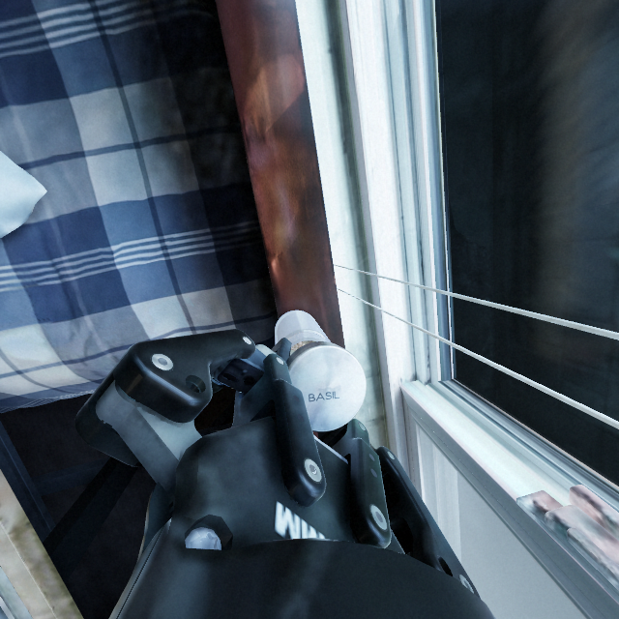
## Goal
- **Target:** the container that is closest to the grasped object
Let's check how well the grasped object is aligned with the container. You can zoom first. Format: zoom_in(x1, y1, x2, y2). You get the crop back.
zoom_in(260, 310, 410, 460)
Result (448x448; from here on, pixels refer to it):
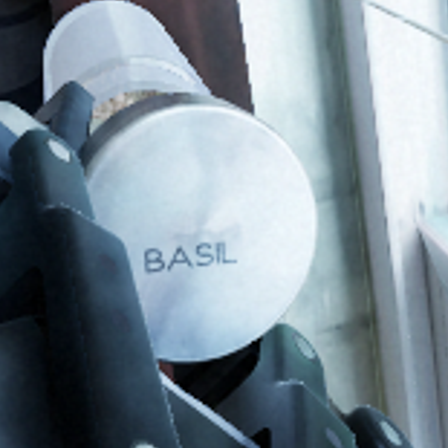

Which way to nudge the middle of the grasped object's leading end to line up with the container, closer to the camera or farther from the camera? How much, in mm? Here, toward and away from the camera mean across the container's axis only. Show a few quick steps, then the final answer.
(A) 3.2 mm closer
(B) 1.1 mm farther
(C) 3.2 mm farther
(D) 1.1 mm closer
Leading end at (176, 211), container at (142, 162)
Gap along the axis ≈ 31.9 mm
Pushed straight on, it lands at (151, 145)
Its miss has a component of 13.2 px closer to the camera
Scale that way ≈ 4.14 px/mm
Offset = 13.2 / 4.14 = 3.2 mm
Answer: C

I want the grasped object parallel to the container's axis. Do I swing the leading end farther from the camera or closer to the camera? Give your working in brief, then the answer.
Leading end at (176, 211)
10 mm back along its center line: (191, 228)
If it were straight, that would be at (186, 238)
The difference has a component of 7.3 px closer to the camera
At about 5.3 px/mm, that's 7.3 / 5.3 = 1.4 mm
Its back end leans asin(1.4 / 10) = 8° that way, so its leading end points farther from the camera
Answer: Closer

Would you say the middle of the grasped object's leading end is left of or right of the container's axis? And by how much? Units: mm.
Right, 3.1 mm

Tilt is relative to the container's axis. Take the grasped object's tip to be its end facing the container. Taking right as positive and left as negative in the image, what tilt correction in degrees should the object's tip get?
7°

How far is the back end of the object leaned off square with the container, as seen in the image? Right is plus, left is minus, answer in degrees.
7°
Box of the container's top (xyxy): [58, 81, 224, 240]
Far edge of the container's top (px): (169, 235)
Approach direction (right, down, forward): [-0.14, -0.19, 0.97]
